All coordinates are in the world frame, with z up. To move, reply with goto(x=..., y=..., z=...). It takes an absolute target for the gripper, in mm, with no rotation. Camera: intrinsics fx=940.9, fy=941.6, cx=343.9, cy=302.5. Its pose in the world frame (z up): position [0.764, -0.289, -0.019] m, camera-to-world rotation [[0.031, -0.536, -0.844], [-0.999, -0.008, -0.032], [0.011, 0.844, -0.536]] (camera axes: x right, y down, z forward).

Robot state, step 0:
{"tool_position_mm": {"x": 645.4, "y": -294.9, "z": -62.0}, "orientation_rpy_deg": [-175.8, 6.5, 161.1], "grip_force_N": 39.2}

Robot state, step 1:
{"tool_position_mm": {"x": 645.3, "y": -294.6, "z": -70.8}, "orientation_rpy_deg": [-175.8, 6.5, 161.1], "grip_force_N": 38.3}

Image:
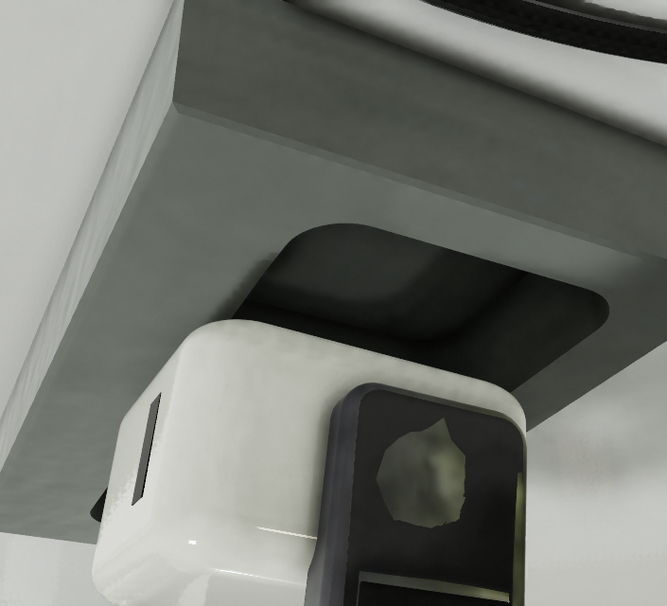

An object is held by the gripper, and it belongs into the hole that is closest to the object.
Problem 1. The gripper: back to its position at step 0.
goto(x=645.4, y=-294.9, z=-62.0)
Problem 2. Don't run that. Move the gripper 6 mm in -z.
goto(x=645.3, y=-294.6, z=-76.8)
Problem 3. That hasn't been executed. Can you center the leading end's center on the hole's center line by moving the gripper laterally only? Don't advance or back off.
goto(x=646.7, y=-305.7, z=-70.8)
